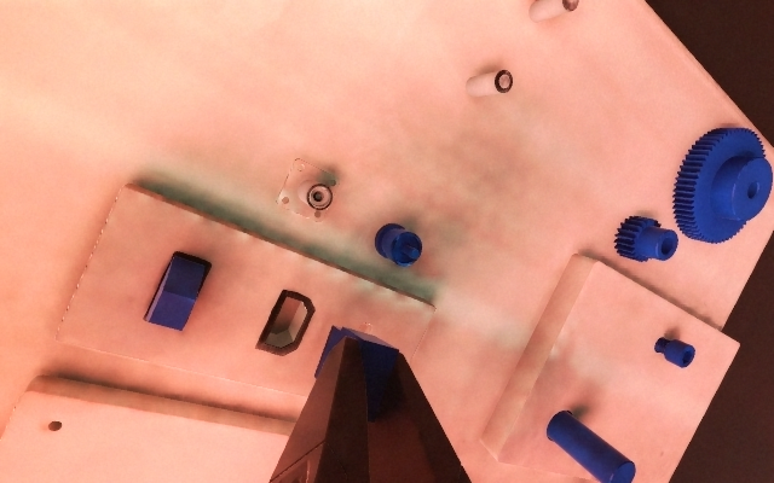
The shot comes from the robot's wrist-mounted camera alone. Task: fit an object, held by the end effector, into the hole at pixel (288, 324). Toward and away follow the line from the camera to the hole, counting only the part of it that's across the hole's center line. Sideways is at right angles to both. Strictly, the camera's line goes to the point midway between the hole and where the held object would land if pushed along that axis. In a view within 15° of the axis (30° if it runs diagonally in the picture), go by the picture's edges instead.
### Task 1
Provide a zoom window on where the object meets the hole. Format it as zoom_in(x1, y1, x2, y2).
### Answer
zoom_in(260, 270, 450, 460)
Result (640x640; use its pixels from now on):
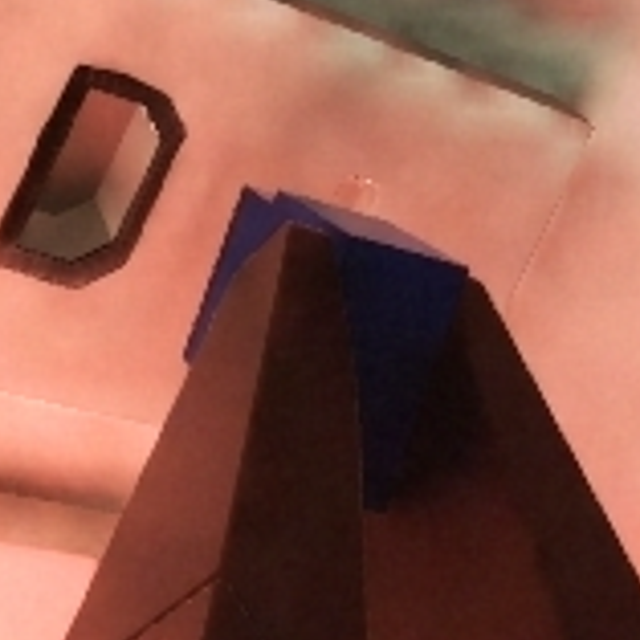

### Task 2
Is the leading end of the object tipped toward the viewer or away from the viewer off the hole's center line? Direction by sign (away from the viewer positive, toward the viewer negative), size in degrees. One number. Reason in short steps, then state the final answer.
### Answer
Leading end at (252, 281)
20 mm back along its center line: (334, 347)
If it were straight, that would be at (316, 389)
The difference has a component of 23.9 px toward the viewer
At about 9.67 px/mm, that's 23.9 / 9.67 = 2.5 mm
Its rear end leans asin(2.5 / 20) = 7° that way, so its leading end points away from the viewer
Answer: 7

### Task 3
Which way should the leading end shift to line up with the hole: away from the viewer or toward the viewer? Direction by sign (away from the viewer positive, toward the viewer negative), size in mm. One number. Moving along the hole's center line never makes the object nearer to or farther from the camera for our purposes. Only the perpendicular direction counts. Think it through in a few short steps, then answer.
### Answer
Leading end at (252, 281), hole at (95, 181)
Gap along the axis ≈ 15.3 mm
Pushed straight in, it lands at (213, 215)
Its miss has a component of 86.4 px away from the viewer
Scale that way ≈ 8.39 px/mm
Offset = 86.4 / 8.39 = 10.3 mm
Answer: -10.3

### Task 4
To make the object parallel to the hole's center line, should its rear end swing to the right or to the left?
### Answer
left

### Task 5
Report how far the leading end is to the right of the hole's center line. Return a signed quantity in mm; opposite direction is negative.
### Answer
9.1
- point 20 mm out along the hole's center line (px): (134, 269)
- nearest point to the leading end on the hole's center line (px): (124, 246)
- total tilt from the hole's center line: 11°
